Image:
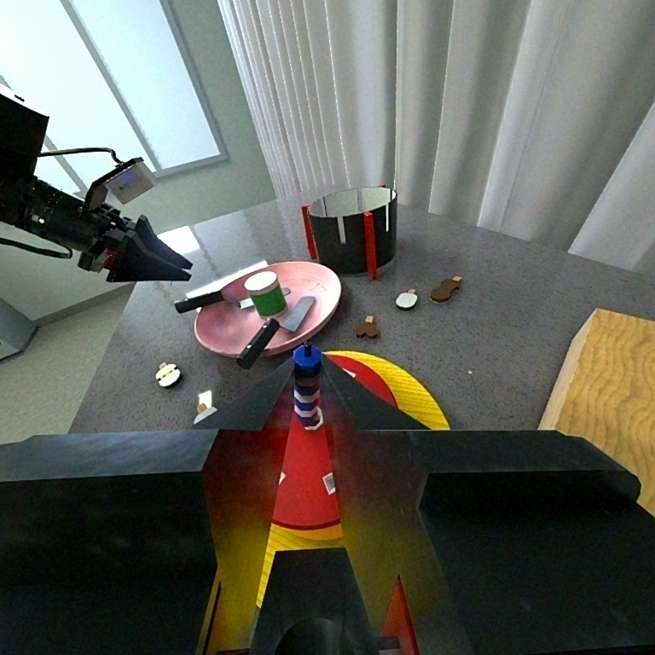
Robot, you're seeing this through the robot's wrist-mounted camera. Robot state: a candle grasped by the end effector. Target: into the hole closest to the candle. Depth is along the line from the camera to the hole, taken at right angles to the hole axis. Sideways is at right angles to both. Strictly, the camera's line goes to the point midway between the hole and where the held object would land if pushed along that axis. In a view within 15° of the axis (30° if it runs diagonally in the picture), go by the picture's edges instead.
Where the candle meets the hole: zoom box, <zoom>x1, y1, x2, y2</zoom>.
<zoom>260, 380, 360, 480</zoom>
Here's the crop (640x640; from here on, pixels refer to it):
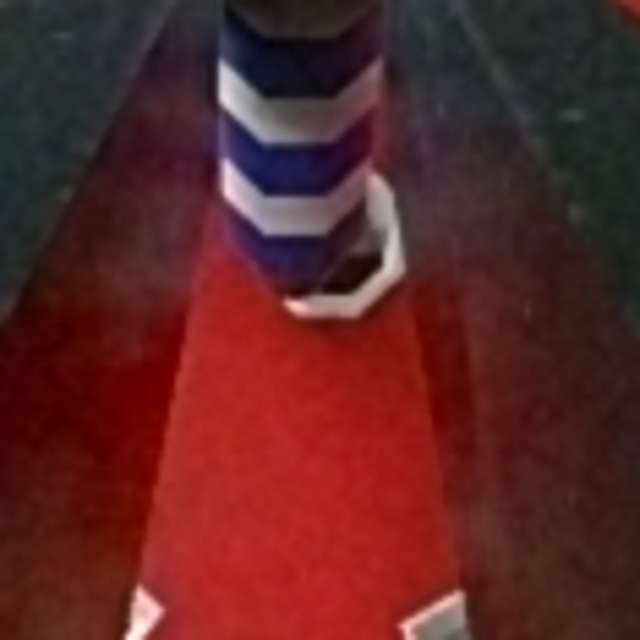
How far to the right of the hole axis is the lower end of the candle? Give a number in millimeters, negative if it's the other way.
-4.7
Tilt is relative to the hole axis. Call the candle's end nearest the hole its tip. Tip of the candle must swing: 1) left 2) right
2
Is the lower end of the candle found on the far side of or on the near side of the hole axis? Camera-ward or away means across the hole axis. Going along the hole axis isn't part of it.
Near side
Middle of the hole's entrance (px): [336, 241]
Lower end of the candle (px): [294, 271]
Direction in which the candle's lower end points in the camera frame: [-0.07, 0.74, 0.67]
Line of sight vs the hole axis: 30 degrees
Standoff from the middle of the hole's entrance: 1.7 mm
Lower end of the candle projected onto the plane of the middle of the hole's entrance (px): [298, 279]
